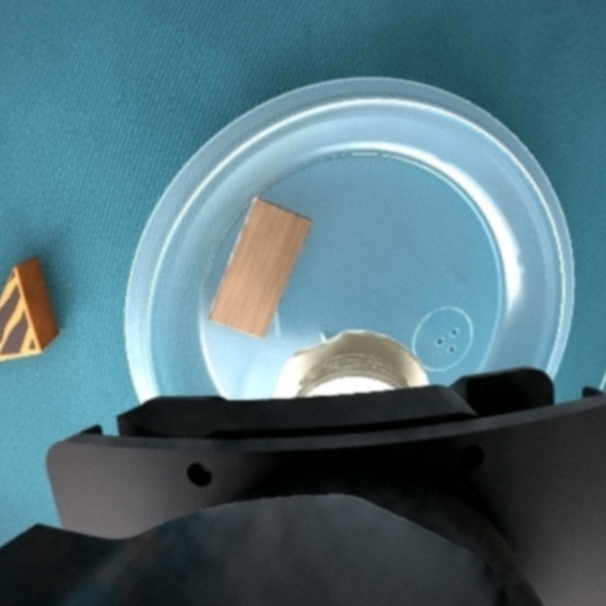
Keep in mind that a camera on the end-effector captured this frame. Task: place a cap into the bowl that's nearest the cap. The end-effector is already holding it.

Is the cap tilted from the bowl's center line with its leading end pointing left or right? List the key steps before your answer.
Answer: Leading end at (353, 400)
10 mm back along its center line: (353, 413)
If it were straight, that would be at (360, 412)
The difference has a component of 6.7 px left
At about 2.5 px/mm, that's 6.7 / 2.5 = 2.7 mm
Its tail end leans asin(2.7 / 10) = 16° that way, so its leading end points right
So: right
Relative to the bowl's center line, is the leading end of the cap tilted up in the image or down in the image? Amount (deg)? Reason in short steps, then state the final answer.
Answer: Leading end at (353, 400)
10 mm back along its center line: (353, 413)
If it were straight, that would be at (360, 412)
The difference has a component of 0.8 px down in the image
At about 2.18 px/mm, that's 0.8 / 2.18 = 0.4 mm
Its tail end leans asin(0.4 / 10) = 2° that way, so its leading end points up in the image
So: 2 deg up
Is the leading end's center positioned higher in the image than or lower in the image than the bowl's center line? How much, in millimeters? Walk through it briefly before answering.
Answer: Leading end at (353, 400), bowl at (390, 340)
Gap along the axis ≈ 21.0 mm
Pushed straight in, it lands at (339, 379)
Its miss has a component of 33.0 px down in the image
Scale that way ≈ 2.02 px/mm
Offset = 33.0 / 2.02 = 16.3 mm
So: 16.3 mm lower
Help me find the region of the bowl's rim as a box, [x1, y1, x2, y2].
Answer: [149, 102, 563, 516]
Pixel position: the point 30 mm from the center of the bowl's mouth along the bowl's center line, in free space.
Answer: (417, 366)
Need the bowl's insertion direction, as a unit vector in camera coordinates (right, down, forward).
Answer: [-0.25, -0.17, 0.95]
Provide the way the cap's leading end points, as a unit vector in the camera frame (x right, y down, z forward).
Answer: [0.02, -0.21, 0.98]
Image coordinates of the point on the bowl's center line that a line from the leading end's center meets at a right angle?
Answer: (408, 357)
